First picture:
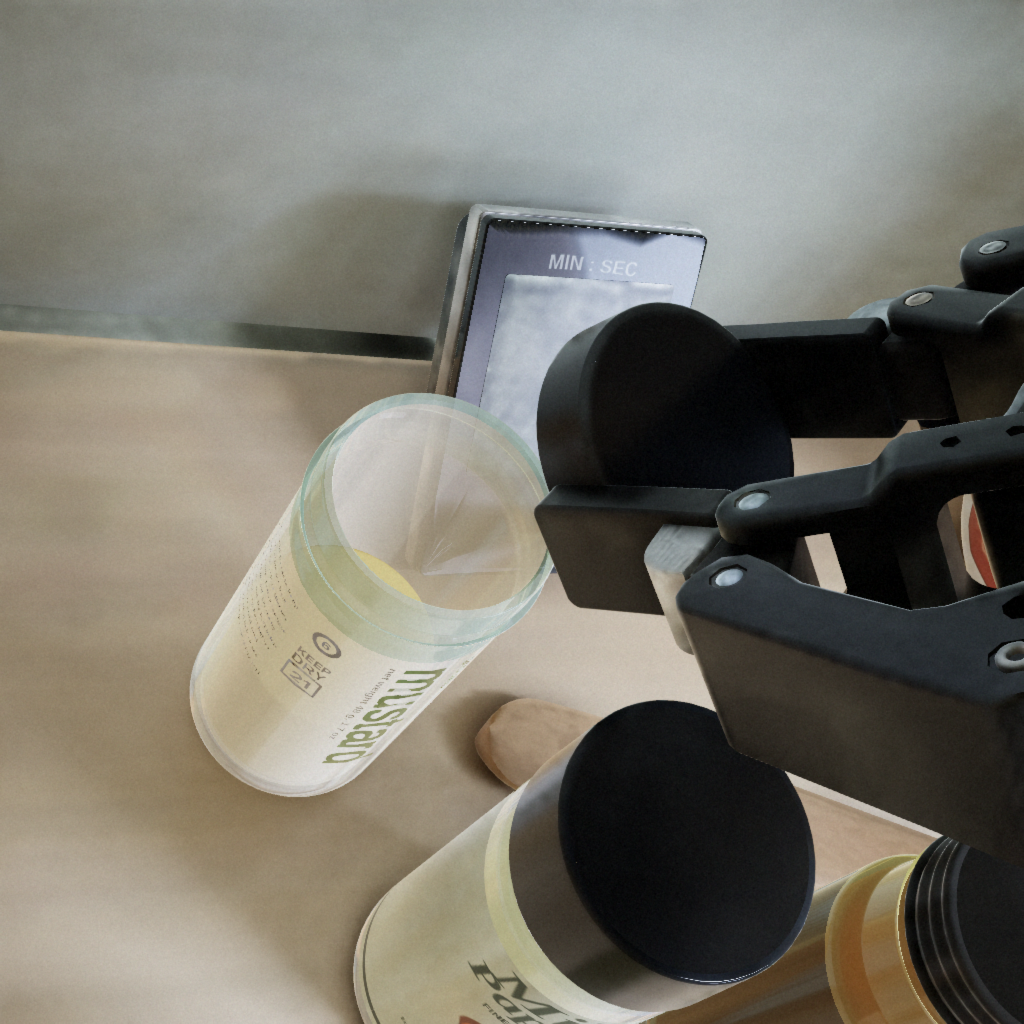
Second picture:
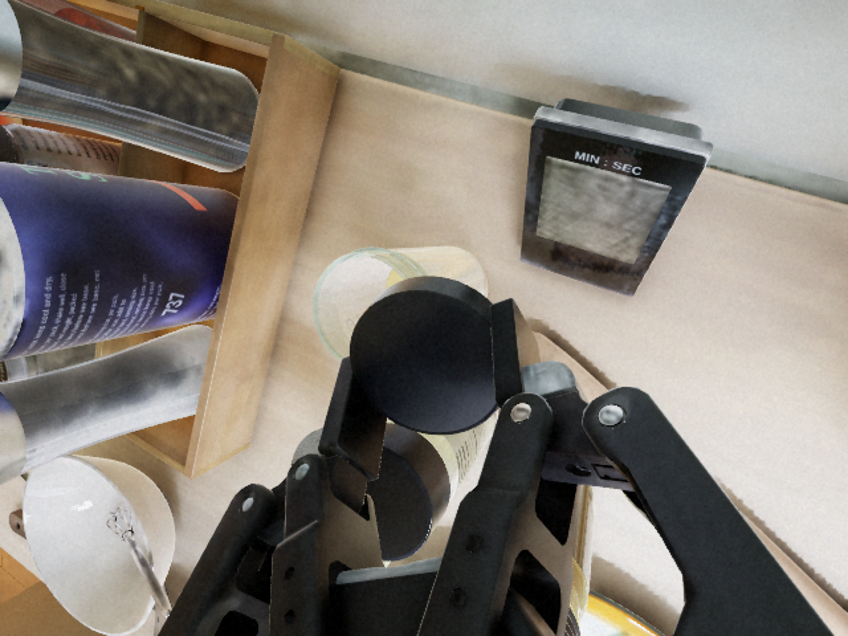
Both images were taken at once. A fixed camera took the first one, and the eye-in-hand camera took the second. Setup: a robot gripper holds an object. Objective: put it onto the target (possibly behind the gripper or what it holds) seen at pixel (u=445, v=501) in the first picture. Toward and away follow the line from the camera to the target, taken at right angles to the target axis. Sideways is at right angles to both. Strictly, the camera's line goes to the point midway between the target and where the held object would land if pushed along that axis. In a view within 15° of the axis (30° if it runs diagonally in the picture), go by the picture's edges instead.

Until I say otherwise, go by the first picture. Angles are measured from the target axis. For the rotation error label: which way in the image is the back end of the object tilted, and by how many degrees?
Right, 16.1°
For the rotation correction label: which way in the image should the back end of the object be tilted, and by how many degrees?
Left, 16.1°
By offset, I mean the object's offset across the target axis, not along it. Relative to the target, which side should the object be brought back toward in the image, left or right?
Left
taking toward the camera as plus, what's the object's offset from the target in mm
-27.5 mm
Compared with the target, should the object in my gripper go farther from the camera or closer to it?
It should go closer to the camera.
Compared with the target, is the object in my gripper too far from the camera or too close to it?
It's too far from the camera.
